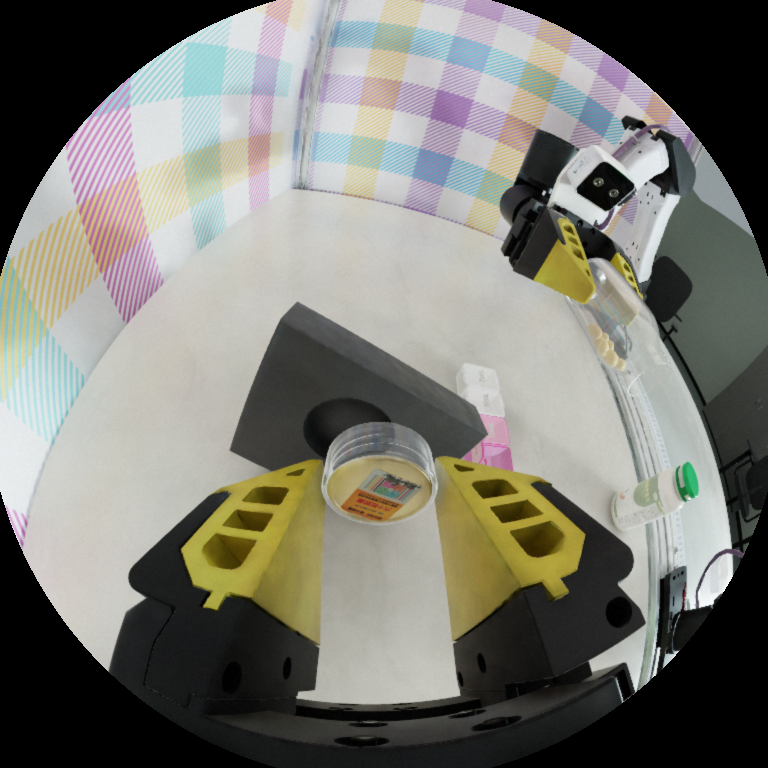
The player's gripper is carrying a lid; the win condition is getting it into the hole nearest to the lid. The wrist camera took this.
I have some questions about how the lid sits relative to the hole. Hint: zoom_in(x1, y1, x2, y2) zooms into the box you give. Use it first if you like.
zoom_in(240, 330, 520, 610)
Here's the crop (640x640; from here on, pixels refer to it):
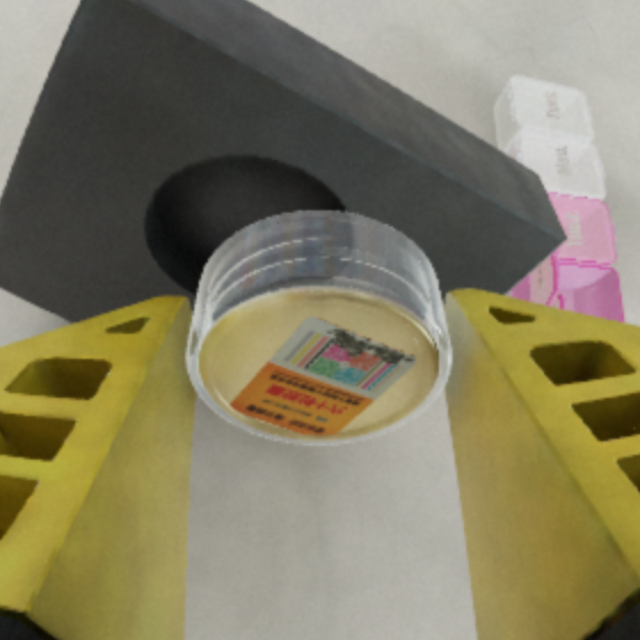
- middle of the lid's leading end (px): [318, 305]
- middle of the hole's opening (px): [247, 241]
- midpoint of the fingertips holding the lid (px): [317, 317]
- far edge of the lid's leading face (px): [310, 379]
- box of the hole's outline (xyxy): [145, 155, 353, 309]
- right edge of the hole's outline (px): [352, 247]
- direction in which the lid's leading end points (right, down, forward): [-0.02, -0.47, 0.88]
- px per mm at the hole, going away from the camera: 3.8
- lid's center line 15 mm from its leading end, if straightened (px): [319, 382]
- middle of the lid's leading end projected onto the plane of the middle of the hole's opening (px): [318, 228]

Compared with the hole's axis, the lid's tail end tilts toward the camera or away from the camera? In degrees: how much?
toward, 4°

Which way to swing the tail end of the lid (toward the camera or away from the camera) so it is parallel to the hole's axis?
away

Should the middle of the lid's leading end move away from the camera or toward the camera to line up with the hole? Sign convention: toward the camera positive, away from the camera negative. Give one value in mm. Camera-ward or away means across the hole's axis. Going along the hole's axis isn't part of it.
-4.4

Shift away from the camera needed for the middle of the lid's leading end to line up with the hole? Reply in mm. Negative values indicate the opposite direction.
4.4
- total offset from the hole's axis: 13.6 mm
